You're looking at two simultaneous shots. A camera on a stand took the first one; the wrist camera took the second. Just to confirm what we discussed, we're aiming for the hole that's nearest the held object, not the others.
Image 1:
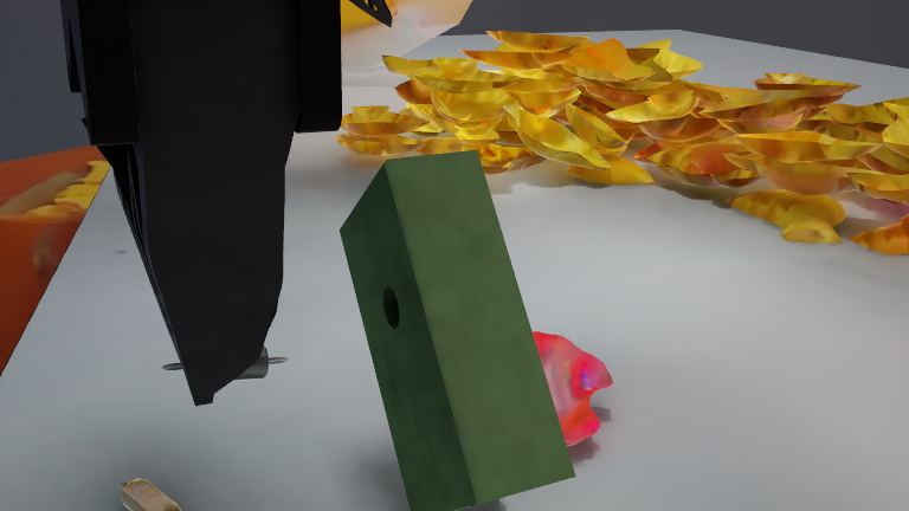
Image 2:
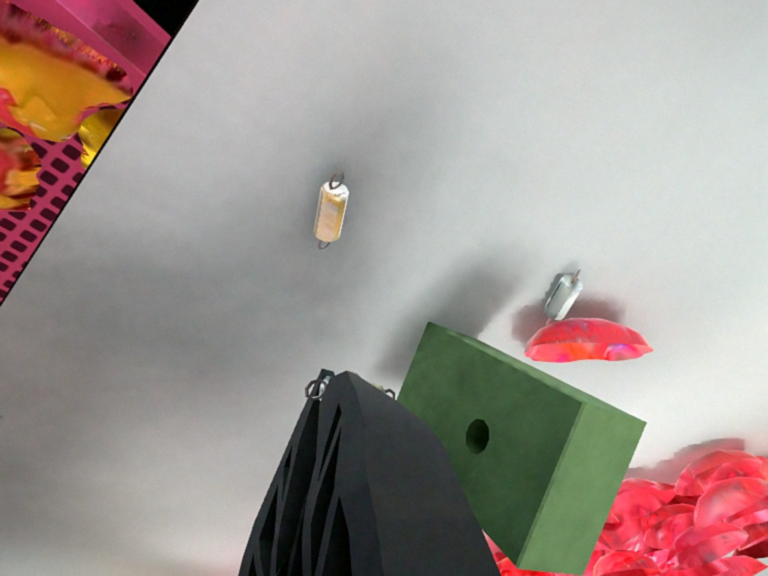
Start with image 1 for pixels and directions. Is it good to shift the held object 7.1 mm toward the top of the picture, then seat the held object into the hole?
No. Tilt the held object's rear end 7° toward the bottom of the picture and 3° to the far side, pivoting on its leading end. Then make that move, and slide it straight in.
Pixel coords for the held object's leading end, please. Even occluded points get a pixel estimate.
(289, 359)
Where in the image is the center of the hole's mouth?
(391, 307)
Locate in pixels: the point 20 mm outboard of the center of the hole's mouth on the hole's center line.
(304, 322)
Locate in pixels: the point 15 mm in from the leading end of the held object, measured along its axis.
(218, 364)
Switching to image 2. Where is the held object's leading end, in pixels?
(394, 400)
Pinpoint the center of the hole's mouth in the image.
(477, 436)
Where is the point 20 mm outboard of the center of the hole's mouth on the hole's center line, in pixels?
(418, 421)
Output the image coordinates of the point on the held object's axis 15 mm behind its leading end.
(346, 393)
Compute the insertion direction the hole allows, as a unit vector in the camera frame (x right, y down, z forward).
[0.84, 0.32, 0.43]
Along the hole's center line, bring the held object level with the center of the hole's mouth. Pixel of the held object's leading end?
(466, 419)
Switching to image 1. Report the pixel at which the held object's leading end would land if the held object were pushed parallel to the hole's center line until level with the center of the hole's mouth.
(396, 338)
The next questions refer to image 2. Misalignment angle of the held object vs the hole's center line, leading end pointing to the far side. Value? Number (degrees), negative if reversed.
5
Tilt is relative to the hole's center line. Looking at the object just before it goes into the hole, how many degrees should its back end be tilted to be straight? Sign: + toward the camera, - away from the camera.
-5°
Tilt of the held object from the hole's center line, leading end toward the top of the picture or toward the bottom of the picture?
up
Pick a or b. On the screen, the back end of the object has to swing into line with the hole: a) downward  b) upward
b
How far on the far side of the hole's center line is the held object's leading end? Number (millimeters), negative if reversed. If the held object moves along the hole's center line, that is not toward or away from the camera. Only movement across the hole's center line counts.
6.1
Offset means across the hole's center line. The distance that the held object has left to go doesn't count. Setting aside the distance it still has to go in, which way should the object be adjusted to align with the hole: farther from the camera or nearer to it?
Nearer
